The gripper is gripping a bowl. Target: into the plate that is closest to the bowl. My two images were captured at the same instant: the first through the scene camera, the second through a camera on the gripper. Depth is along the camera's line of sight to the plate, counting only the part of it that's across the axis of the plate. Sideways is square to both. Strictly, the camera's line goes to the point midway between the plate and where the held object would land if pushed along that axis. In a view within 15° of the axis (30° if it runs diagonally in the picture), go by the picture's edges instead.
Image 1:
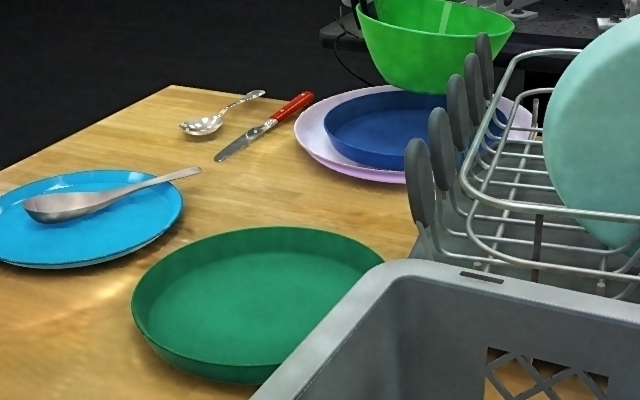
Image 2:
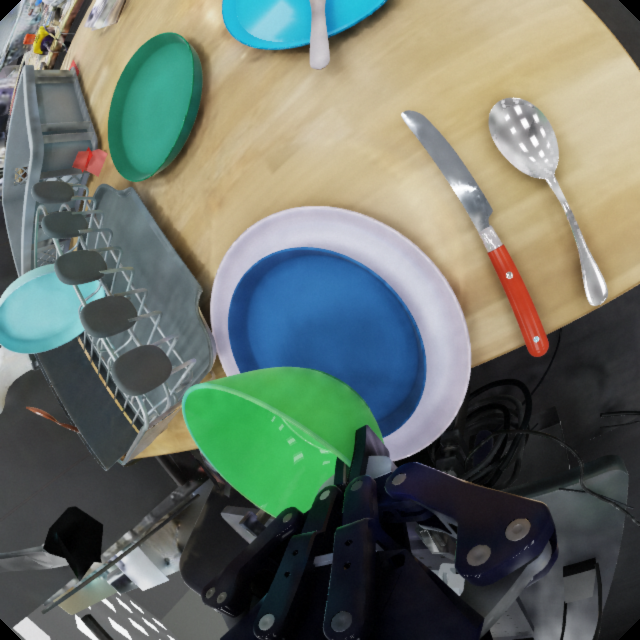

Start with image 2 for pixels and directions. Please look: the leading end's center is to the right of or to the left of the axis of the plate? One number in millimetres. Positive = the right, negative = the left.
33.1
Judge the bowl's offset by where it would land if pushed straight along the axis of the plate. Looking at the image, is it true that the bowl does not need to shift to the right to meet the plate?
Yes
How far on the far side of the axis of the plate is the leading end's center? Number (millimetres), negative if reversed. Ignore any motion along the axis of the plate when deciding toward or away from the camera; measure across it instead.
9.8
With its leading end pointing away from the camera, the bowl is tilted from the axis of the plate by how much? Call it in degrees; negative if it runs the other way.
-7
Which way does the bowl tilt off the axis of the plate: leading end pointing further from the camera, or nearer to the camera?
Nearer
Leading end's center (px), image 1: [425, 81]
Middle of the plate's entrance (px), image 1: [415, 120]
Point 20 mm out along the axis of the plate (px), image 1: [415, 101]
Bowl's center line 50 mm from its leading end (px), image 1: [432, 34]
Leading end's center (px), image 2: [322, 413]
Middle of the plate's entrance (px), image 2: [313, 360]
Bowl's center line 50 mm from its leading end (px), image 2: [288, 460]
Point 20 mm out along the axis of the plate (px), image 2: [301, 372]
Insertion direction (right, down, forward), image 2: [0.44, -0.36, 0.83]
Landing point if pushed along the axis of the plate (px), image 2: [337, 392]
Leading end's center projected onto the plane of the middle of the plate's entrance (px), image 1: [424, 109]
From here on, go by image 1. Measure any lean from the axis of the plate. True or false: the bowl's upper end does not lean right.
false
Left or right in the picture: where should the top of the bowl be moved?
Left
